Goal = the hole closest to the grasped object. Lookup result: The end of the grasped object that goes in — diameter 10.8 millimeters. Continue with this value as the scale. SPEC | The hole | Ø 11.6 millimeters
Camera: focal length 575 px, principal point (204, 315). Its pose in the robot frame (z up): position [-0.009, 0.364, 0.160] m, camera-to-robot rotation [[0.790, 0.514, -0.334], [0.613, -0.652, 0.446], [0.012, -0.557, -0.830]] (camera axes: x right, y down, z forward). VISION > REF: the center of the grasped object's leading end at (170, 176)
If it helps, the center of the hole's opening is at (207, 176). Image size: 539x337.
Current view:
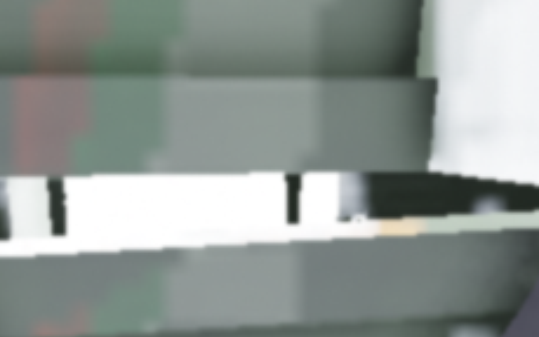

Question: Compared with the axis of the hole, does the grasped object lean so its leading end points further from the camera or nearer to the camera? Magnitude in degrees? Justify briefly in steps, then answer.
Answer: If it were straight, the grasped object would be seen about 43° from end-on
It's seen about 51° from end-on
Its rear end leans 51 - 43 = 8° further from the camera, so its leading end points nearer to the camera
=> 8° nearer
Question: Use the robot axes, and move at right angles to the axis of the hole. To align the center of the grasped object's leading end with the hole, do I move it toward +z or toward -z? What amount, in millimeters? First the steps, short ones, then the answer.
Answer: Move to the right ≈ 9.2 mm, along [0.75, 0.66, 0.04]
Move further from the camera ≈ 4.4 mm, along [0.03, 0.03, -1.00]
z: 9.2 × 0.04 + 4.4 × -1.0 = -4.0 mm
=> 4.0 mm -z
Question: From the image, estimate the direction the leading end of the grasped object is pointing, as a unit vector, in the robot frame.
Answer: [-0.66, 0.74, 0.15]
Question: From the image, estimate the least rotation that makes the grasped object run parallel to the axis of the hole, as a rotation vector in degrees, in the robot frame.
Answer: [-7, -6, 0]
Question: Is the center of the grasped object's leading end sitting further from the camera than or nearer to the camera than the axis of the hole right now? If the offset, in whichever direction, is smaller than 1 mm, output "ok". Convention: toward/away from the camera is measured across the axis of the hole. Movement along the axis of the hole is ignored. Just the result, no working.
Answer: Nearer
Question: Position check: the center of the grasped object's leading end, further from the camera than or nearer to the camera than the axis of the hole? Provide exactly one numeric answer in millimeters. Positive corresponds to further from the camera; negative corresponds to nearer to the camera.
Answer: -4.4
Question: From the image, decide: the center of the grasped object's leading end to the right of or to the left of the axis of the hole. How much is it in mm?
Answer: 9.2 mm left
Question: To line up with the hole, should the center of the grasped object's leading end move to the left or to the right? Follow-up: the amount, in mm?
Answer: 9.2 mm right
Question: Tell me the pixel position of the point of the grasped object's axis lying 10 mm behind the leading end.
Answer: (172, 211)
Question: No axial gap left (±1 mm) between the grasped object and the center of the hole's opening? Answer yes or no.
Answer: No
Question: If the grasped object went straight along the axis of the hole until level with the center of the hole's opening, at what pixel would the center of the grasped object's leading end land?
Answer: (169, 165)
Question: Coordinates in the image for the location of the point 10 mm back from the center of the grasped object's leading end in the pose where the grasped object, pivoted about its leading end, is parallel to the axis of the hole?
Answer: (171, 207)
